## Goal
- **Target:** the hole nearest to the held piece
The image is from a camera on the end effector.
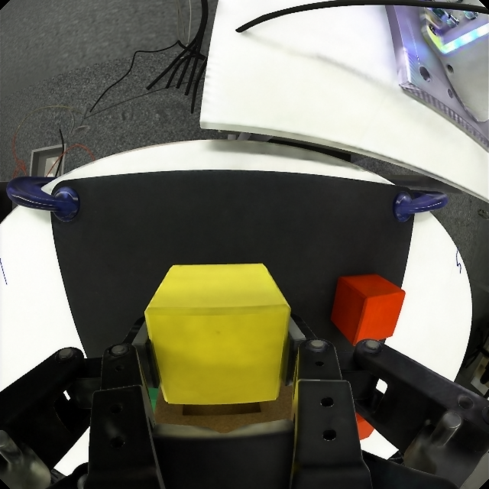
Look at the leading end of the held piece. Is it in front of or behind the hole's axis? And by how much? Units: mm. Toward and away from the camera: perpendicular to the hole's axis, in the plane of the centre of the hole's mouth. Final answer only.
14.3 mm in front
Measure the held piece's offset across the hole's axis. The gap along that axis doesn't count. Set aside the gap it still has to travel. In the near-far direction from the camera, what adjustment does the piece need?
Move it farther from the camera.
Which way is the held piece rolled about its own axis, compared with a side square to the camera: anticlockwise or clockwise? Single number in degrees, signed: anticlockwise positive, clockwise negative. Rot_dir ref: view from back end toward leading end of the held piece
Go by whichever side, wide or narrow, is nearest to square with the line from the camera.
-1
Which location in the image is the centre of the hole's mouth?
(219, 381)
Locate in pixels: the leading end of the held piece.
(220, 369)
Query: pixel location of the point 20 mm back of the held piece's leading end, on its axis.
(218, 339)
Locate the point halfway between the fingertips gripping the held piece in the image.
(218, 320)
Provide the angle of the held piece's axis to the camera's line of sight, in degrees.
46
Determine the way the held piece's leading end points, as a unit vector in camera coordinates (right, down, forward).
[-0.01, 0.97, 0.22]
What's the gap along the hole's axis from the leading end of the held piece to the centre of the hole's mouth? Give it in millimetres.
25.3 mm
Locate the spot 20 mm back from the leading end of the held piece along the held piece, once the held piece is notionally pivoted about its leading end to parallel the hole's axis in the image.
(219, 339)
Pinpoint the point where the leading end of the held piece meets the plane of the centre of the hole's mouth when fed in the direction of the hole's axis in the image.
(221, 398)
